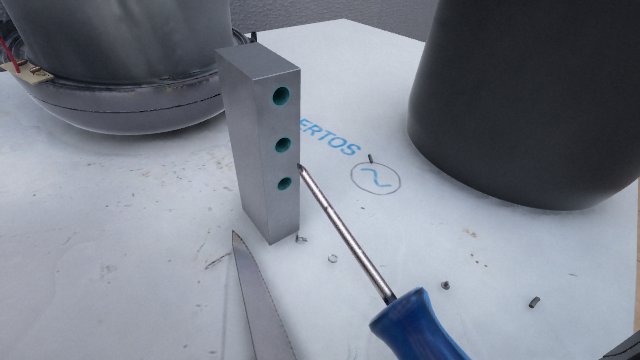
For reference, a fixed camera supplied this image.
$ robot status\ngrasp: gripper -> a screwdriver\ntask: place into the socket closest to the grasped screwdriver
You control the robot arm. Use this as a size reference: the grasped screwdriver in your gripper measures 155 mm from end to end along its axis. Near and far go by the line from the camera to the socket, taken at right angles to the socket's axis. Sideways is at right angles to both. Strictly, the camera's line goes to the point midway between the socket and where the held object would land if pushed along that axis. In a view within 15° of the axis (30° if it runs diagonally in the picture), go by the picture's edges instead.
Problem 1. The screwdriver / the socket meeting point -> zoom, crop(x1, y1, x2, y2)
crop(260, 130, 360, 230)
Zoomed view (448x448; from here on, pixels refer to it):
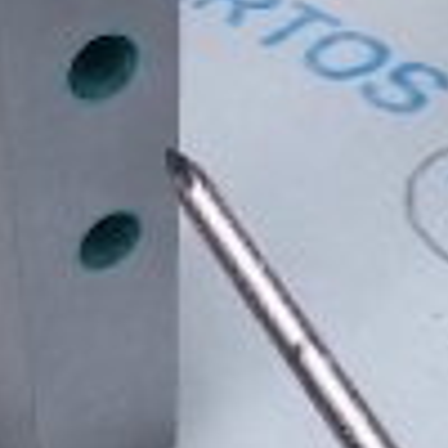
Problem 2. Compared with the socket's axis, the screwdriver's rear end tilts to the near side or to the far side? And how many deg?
8 degrees to the far side
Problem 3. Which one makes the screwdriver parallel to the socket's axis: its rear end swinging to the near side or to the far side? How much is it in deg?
8 degrees to the near side
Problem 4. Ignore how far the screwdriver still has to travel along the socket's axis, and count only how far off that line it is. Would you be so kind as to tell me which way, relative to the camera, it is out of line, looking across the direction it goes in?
Away from the camera
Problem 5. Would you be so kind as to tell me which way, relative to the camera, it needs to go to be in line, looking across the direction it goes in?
Toward the camera
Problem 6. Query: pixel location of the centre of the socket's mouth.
(103, 68)
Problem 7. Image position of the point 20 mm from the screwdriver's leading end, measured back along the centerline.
(269, 297)
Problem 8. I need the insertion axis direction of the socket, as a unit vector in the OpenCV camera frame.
[-0.60, -0.56, 0.58]
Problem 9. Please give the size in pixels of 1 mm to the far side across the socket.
6.6
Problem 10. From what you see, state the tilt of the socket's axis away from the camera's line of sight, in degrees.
45
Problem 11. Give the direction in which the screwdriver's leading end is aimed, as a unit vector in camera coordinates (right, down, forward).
[-0.52, -0.73, 0.45]
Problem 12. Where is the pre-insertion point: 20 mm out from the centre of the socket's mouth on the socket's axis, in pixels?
(209, 166)
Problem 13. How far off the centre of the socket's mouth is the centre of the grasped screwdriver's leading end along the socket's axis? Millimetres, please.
13.6 mm
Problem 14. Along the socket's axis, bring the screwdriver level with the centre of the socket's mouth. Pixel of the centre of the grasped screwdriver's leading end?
(99, 85)
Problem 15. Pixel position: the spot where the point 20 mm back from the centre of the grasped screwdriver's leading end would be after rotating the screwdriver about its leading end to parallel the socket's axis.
(286, 262)
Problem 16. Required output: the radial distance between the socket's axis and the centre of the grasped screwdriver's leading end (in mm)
2.1
